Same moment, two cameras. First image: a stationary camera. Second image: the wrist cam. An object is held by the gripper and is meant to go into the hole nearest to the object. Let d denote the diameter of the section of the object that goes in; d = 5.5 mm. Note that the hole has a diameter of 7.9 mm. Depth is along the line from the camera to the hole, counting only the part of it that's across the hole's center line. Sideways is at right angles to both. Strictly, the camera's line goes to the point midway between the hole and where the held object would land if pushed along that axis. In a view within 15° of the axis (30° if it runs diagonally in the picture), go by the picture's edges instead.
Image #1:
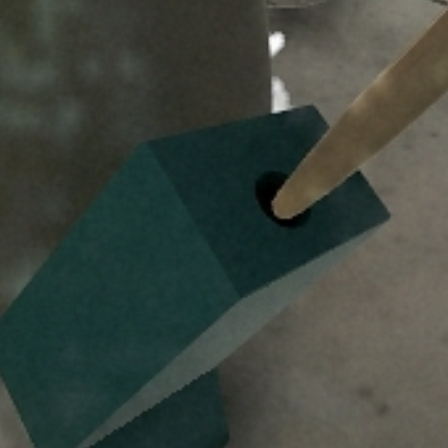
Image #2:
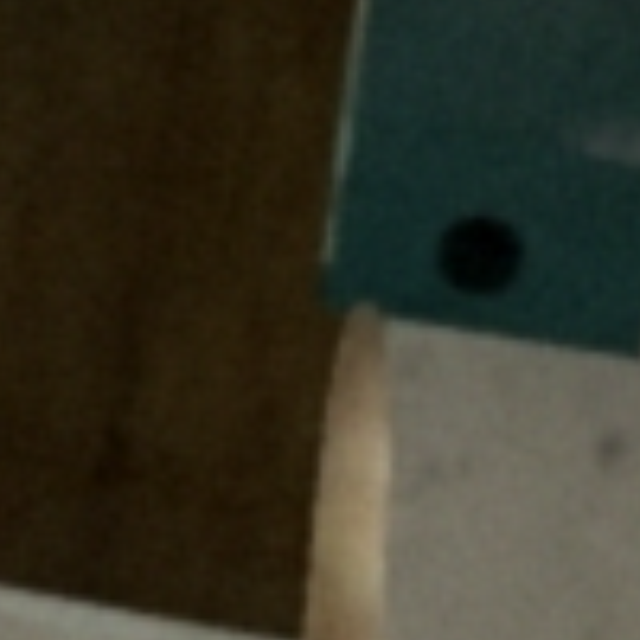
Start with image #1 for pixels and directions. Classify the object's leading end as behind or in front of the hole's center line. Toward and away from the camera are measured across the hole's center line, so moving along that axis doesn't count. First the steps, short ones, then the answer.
Image #1: leading end at (279,211), hole at (283,199)
Image #2: leading end at (365,311), hole at (480,256)
Let g be the gap along the axis, d the offset away from image #1's camera, and s the offset downward in image #1
s ≈ 0.7 mm
In image #1 it looks -1.2 mm out along the axis: 0.75 g + 0.66 d = -1.2
In image #2 it looks -9.9 mm across the axis (right is positive): 0.99 d + 0.12 s = -9.9
Solving: g = 7.3 mm, d = -10.1 mm
Final answer: in front
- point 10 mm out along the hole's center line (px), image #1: (332,151)
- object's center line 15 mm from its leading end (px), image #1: (370,123)
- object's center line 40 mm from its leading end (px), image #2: (345,580)
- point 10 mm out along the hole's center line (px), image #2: (478,314)
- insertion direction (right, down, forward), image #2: [-0.01, -0.54, 0.84]
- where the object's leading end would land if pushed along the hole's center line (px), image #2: (369,270)
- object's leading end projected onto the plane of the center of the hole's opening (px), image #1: (241,247)
